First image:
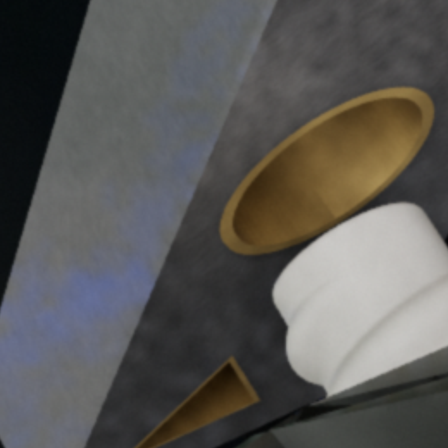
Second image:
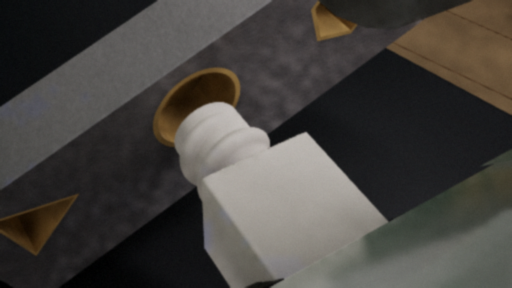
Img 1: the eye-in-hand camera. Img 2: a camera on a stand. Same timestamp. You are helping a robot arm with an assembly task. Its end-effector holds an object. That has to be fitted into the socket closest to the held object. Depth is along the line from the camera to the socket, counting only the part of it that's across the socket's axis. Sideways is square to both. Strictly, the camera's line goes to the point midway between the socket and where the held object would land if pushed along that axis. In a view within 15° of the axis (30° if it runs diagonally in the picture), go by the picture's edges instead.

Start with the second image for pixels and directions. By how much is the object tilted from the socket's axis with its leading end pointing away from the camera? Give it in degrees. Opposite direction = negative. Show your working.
Leading end at [205, 129]
30 mm back along its center line: [263, 204]
If it were straight, that would be at [267, 204]
The difference has a component of 2.6 px towards the camera
At about 1.71 px/mm, that's 2.6 / 1.71 = 1.5 mm
Its back end leans asin(1.5 / 30) = 3° that way, so its leading end points away from the camera
So: 3
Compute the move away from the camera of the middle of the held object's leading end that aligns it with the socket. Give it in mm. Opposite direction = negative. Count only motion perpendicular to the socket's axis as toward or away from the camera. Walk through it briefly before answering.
The second image: leading end at [205, 129], socket at [198, 108]
The first image: leading end at [348, 254], socket at [330, 173]
Let g be the gap along the axis, d the offset away from the second image's camera, and s the offset to the right in the second image
s ≈ -2.1 mm
In the second image it looks 5.7 mm out along the axis: 0.81 g + 0.59 d = 5.7
In the first image it looks -3.7 mm across the axis (right is positive): 0.85 d + 0.53 s = -3.7
Solving: g = 9.3 mm, d = -3.0 mm
So: 3.0
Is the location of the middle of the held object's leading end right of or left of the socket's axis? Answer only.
left
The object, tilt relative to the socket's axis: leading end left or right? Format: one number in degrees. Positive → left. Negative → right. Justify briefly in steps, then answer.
Leading end at [205, 129]
30 mm back along its center line: [263, 204]
If it were straight, that would be at [267, 204]
The difference has a component of 2.6 px left
At about 3.94 px/mm, that's 2.6 / 3.94 = 0.7 mm
Its back end leans asin(0.7 / 30) = 1° that way, so its leading end points right
So: -1
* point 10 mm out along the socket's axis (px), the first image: [377, 239]
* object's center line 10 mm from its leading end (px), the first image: [392, 325]
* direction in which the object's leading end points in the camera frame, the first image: [-0.53, -0.78, 0.34]
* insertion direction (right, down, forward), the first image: [-0.58, -0.75, 0.33]
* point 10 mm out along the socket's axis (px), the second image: [216, 130]
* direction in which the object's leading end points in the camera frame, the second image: [-0.53, -0.64, 0.55]
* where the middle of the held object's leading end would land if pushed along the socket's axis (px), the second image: [188, 108]
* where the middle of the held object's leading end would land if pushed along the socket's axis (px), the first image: [304, 192]
